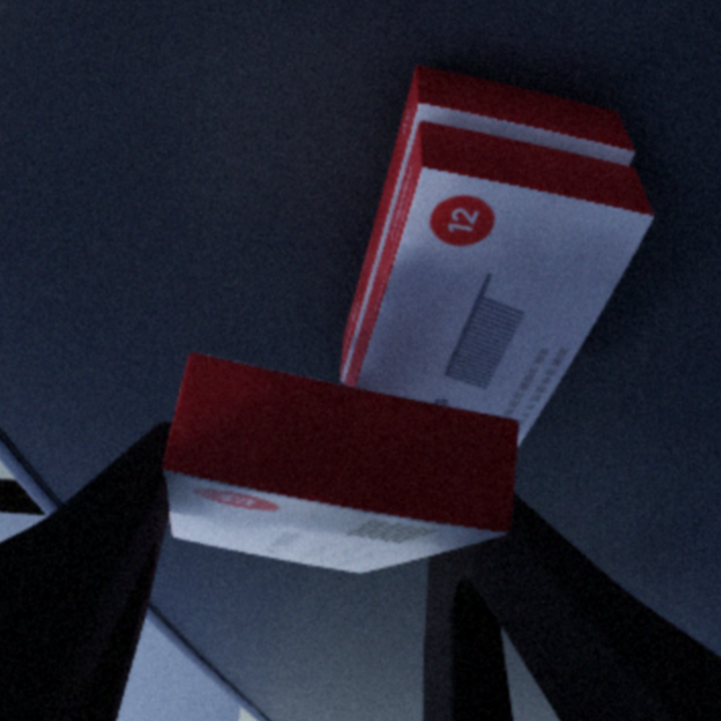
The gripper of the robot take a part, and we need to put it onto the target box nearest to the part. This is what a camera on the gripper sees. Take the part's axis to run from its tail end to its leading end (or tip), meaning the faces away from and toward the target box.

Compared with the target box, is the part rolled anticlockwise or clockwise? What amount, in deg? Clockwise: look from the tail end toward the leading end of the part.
Clockwise, 4 deg
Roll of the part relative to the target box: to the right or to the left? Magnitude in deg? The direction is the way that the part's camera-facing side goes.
Right, 4 deg
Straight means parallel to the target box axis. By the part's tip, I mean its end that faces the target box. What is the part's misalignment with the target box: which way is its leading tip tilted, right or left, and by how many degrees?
Right, 6 degrees
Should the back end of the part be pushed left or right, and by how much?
Right, 6°
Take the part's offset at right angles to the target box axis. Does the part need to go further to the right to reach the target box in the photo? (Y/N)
Y
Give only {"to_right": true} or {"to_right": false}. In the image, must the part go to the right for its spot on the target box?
{"to_right": true}
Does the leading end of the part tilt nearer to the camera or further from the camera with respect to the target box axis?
Nearer
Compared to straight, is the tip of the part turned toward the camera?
Yes
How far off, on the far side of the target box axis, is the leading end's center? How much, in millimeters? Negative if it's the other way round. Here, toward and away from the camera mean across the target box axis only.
-4
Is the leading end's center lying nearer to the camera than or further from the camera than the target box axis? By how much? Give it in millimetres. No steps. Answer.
Nearer, 4 mm
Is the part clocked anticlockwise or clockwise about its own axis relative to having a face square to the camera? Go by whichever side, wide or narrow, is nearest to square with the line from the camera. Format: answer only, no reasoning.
Clockwise
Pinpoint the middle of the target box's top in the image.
(475,348)
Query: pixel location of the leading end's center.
(308,454)
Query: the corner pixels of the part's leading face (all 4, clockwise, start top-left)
(189,348), (521,418), (372,508), (186,471)
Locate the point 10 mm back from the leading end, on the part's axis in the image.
(297,521)
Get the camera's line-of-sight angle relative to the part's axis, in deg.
76 deg
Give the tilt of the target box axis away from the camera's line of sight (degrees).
49 deg
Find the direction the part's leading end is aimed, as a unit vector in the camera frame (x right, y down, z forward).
[0.16, -0.87, 0.46]
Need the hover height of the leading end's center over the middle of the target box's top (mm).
24 mm
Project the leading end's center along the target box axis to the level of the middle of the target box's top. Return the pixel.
(322,332)
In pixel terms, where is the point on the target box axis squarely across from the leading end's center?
(484,470)
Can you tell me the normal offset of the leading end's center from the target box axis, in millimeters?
26 mm
